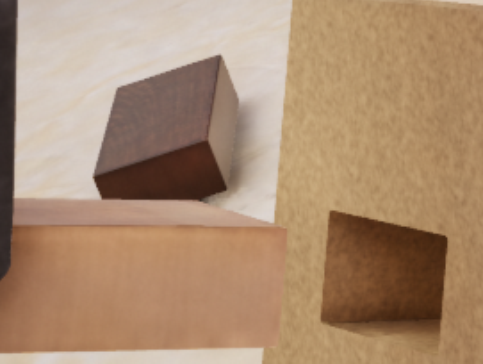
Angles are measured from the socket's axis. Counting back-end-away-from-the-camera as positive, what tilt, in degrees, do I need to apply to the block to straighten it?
-7 degrees

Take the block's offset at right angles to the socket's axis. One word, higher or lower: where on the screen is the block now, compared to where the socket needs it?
higher
